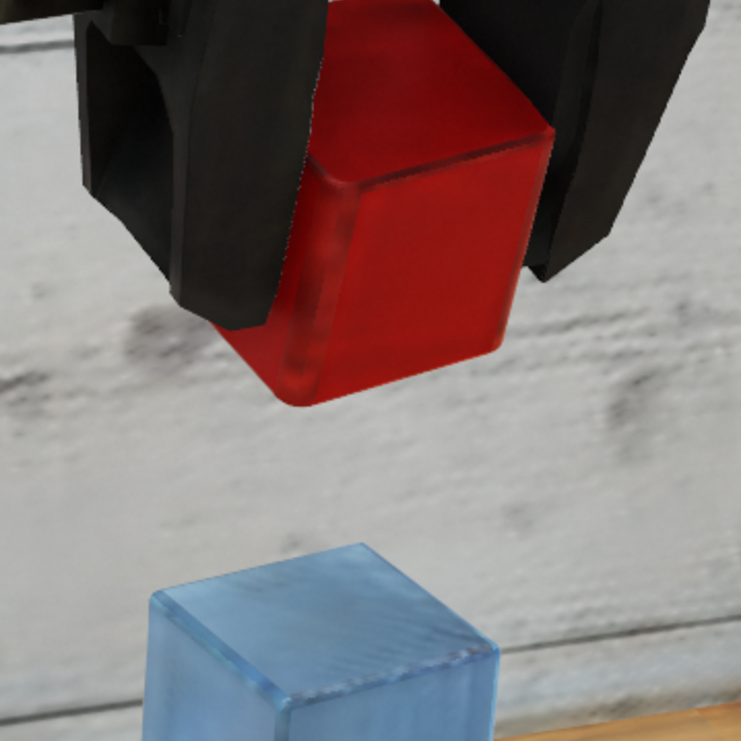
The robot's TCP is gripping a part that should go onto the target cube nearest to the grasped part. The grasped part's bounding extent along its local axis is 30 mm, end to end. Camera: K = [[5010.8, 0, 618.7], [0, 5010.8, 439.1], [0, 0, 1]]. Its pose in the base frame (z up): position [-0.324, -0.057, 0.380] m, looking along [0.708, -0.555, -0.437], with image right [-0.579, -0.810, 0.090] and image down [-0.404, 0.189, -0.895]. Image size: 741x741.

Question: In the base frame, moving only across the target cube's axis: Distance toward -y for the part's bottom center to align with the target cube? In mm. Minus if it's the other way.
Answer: -0.6

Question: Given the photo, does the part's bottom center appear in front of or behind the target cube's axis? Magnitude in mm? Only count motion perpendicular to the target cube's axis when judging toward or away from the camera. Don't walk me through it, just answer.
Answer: 4.3 mm behind

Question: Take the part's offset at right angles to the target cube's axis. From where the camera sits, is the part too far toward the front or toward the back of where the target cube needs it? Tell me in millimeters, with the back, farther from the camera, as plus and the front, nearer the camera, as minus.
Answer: +4.3 mm

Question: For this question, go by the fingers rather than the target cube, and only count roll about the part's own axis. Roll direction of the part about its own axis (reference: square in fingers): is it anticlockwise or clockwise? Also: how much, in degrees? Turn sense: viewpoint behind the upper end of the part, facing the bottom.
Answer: 6° anticlockwise

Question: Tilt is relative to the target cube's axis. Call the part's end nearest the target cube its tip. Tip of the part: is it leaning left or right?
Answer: Left.

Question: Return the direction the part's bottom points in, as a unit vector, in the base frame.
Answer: [0.26, -0.03, -0.97]

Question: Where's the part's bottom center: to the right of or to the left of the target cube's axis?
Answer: left

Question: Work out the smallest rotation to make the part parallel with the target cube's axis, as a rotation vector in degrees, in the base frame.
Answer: [2, 15, 0]

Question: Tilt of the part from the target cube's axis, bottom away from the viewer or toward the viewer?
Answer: away

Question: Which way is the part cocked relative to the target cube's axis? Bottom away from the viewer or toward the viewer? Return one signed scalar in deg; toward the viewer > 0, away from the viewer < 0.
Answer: -14

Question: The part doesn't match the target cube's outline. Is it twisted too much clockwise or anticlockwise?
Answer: anticlockwise

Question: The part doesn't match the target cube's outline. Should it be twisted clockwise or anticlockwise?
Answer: clockwise
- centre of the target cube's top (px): x=325, y=616
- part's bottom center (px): x=327, y=302
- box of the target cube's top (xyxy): [143, 535, 507, 703]
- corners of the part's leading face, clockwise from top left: x=142, y=254, x=366, y=194, x=513, y=350, x=287, y=417
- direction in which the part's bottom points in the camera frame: [-0.21, 0.75, 0.62]
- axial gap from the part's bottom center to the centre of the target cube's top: 36.1 mm
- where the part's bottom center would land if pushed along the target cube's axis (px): x=306, y=597
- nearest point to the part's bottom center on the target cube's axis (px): x=346, y=320
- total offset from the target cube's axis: 4.8 mm
